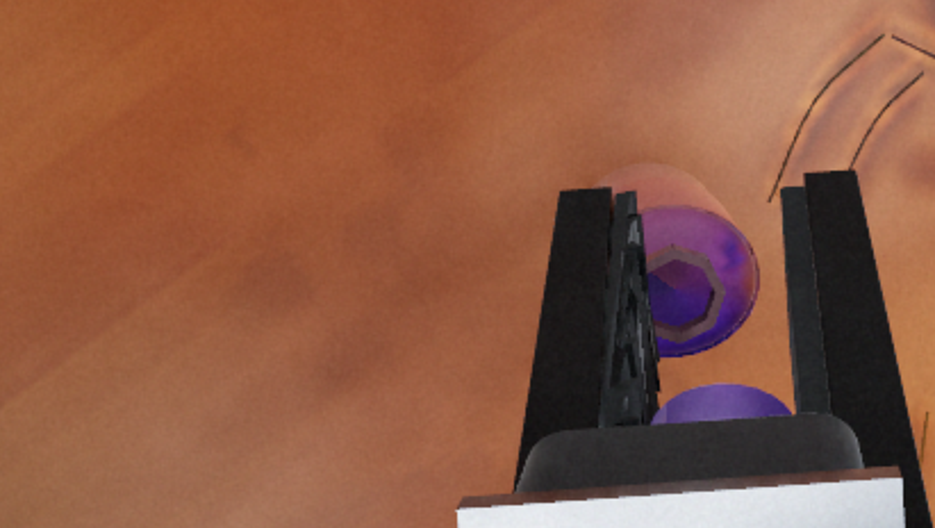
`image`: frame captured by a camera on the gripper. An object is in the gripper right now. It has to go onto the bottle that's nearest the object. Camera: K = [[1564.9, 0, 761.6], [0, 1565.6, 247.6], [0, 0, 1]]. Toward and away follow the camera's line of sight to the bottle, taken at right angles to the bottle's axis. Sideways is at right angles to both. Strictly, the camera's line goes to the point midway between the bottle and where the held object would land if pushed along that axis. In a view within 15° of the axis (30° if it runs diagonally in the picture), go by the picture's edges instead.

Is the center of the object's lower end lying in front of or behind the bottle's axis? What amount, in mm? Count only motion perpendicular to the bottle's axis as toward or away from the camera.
Behind, 8.1 mm
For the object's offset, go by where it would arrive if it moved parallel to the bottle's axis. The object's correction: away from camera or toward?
Toward the camera.
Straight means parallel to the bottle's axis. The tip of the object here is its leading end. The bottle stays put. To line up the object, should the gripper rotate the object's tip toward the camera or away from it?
Rotate the tip 22° away from the camera.
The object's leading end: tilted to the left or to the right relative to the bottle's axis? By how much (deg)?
Right, 13°
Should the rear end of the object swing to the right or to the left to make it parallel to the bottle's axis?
Right
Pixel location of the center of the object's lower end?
[723, 429]
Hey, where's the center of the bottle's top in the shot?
[677, 296]
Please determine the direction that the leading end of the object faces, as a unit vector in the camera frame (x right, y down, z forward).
[-0.04, -0.59, 0.80]
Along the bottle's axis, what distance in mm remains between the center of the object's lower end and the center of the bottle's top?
Unclear when looking along the axis: probably 19 to 42 mm. A side view would help.
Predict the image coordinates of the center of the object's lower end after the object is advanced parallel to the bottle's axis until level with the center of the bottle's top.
[692, 350]
